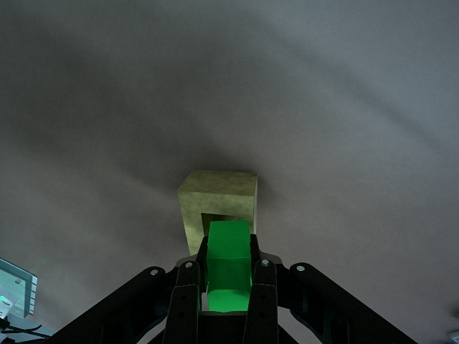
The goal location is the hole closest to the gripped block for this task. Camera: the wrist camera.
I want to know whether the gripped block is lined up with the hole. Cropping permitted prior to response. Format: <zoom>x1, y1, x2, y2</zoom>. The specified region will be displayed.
<zoom>130, 174, 300, 344</zoom>
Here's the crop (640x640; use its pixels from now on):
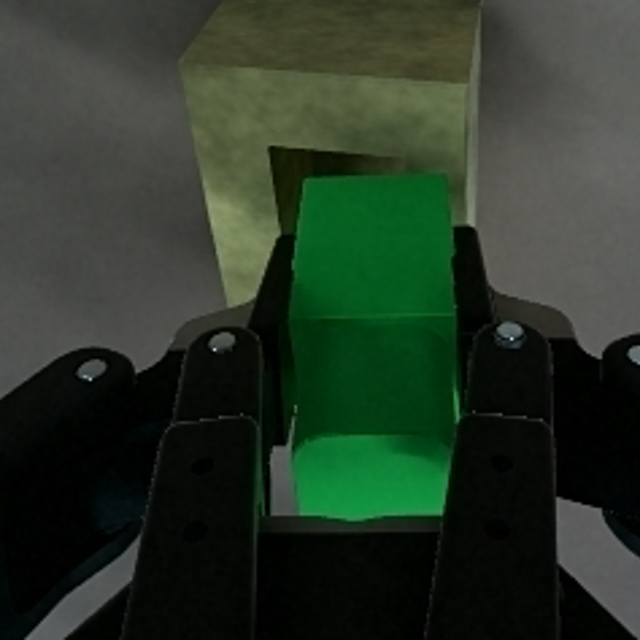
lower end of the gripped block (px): (382, 275)
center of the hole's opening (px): (344, 251)
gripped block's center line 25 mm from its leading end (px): (381, 371)
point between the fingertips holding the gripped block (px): (378, 271)
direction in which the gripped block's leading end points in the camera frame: [0.01, -0.47, 0.88]
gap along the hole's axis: 5.5 mm
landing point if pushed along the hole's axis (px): (386, 257)
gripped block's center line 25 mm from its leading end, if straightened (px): (361, 371)
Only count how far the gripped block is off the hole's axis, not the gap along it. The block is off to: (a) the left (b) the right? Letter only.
b
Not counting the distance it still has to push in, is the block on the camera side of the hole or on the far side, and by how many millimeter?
On the camera side, 2.0 mm.
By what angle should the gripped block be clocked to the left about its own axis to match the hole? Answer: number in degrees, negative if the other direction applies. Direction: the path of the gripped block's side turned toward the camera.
-1
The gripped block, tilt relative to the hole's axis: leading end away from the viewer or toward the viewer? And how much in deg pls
3 deg away
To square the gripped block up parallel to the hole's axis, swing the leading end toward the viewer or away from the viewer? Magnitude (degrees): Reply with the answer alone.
3 deg toward
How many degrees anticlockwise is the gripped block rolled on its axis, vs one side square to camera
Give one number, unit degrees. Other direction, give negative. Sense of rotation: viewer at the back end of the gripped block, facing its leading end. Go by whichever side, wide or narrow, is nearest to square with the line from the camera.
3
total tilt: 10 deg
